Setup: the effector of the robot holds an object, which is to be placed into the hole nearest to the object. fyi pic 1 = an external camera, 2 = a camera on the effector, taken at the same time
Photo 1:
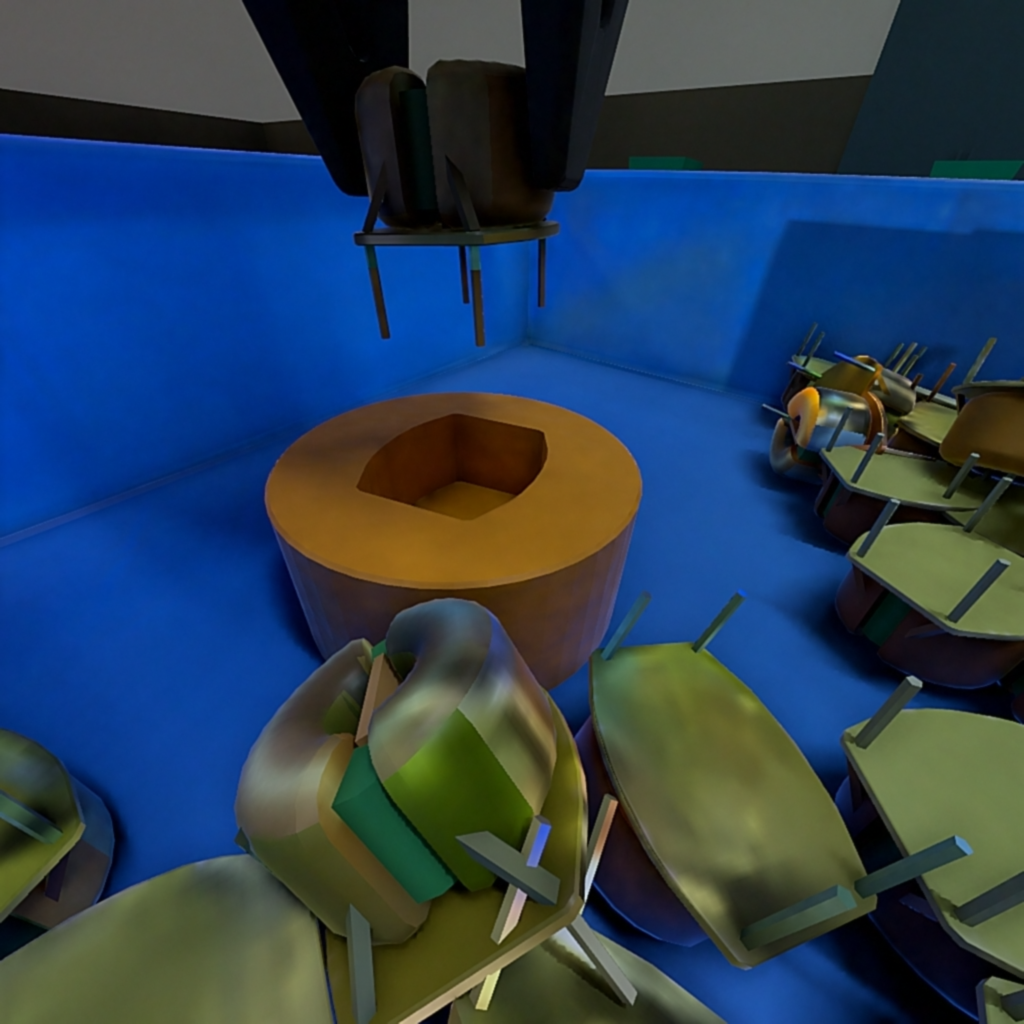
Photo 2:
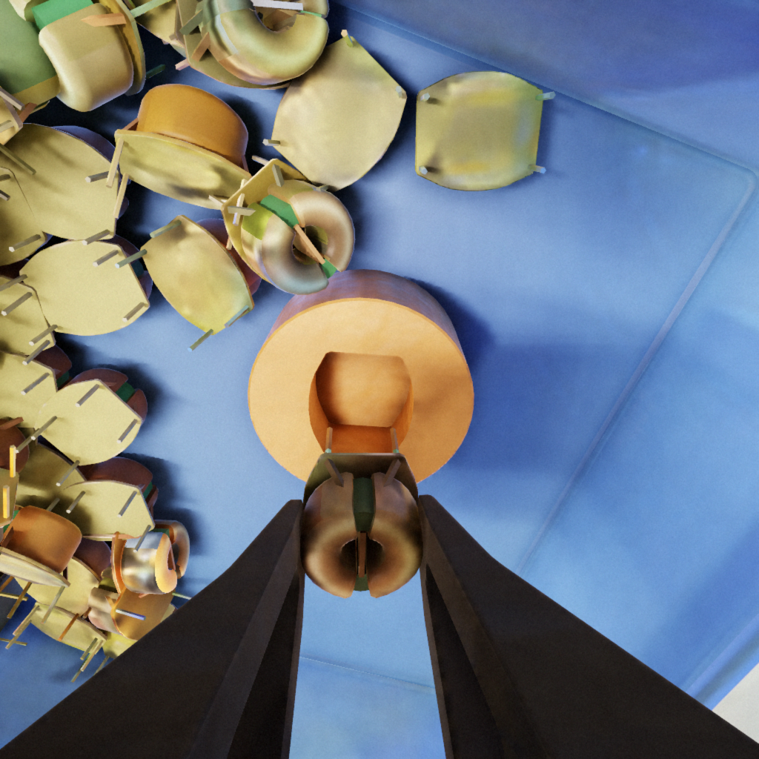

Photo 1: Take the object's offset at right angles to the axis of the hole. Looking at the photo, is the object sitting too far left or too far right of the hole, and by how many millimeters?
Too far right, 2.7 mm
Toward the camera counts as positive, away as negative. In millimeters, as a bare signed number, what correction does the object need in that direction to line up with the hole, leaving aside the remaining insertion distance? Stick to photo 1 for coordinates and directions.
7.2
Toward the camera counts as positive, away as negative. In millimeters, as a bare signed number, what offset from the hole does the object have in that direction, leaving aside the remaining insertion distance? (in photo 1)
-7.2
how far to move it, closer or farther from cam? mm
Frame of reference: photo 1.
closer, 7.2 mm
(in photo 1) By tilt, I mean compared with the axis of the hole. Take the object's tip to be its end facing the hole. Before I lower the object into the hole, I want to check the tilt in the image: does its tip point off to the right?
Yes
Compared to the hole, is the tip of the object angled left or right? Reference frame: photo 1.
Right.
